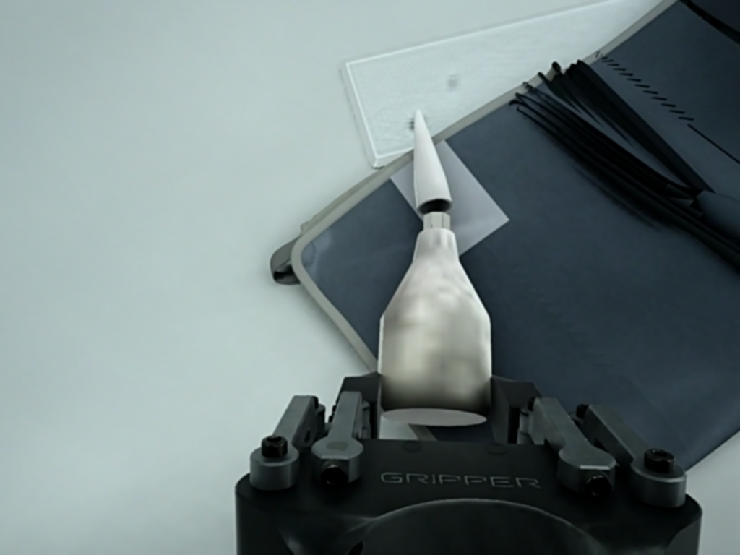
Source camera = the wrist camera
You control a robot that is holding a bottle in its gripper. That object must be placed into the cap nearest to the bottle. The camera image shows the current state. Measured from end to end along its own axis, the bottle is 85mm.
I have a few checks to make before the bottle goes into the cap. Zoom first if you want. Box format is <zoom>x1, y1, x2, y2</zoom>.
<zoom>380, 170, 510, 300</zoom>
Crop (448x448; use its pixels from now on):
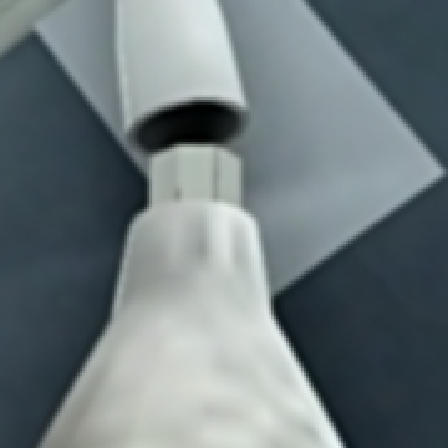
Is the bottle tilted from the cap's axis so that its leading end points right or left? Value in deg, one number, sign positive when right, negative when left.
10
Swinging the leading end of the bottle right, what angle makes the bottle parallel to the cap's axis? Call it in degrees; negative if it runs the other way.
-10
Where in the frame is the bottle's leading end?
(194, 166)
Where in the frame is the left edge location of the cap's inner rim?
(135, 139)
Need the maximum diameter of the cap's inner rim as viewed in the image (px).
106 px
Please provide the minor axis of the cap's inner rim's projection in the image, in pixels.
49 px
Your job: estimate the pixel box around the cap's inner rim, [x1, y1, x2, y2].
[135, 102, 240, 154]
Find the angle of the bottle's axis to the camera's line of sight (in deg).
61 degrees
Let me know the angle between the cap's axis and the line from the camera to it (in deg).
62 degrees
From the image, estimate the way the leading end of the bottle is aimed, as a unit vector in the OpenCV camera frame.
[0.06, -0.92, 0.38]
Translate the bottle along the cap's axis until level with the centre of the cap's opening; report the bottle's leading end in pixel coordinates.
(188, 131)
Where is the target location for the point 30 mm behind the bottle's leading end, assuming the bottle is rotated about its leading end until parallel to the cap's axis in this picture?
(234, 387)
